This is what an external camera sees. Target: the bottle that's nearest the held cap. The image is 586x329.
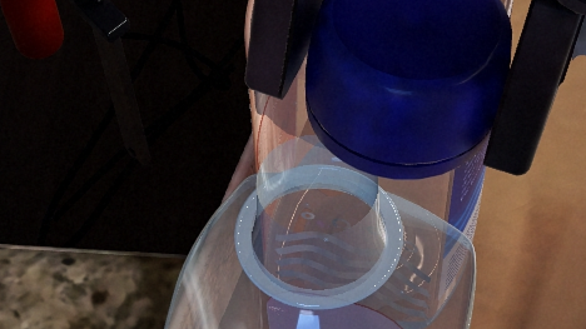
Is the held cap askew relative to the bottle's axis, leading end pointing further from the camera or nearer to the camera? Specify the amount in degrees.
nearer, 4 deg
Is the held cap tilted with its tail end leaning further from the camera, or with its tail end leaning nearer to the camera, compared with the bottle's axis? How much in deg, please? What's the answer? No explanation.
further, 4 deg
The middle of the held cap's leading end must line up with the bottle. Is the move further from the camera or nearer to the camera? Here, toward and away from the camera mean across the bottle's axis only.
further
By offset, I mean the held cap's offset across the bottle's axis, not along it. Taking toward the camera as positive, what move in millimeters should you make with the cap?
-6 mm
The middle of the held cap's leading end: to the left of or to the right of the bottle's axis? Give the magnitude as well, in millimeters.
right, 14 mm
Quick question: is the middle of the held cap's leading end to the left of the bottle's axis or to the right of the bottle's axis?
right
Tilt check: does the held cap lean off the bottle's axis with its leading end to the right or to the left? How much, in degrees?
left, 5 deg
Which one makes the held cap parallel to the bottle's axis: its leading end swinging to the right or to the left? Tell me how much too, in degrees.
right, 5 deg
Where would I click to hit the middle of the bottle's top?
x=316, y=183
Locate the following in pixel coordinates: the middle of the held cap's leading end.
x=397, y=109
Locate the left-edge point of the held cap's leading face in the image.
x=305, y=103
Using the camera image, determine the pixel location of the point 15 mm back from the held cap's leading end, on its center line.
x=409, y=48
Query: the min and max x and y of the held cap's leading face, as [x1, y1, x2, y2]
[306, 41, 491, 183]
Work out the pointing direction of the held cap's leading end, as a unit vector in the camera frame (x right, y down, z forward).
[0.04, 0.60, 0.80]
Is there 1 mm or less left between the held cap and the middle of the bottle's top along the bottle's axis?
no
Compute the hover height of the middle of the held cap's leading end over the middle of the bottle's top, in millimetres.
32 mm
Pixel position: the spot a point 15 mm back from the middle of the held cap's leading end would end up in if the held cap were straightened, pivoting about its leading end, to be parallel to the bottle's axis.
x=401, y=52
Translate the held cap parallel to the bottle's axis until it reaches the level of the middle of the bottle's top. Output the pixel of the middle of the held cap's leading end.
x=390, y=214
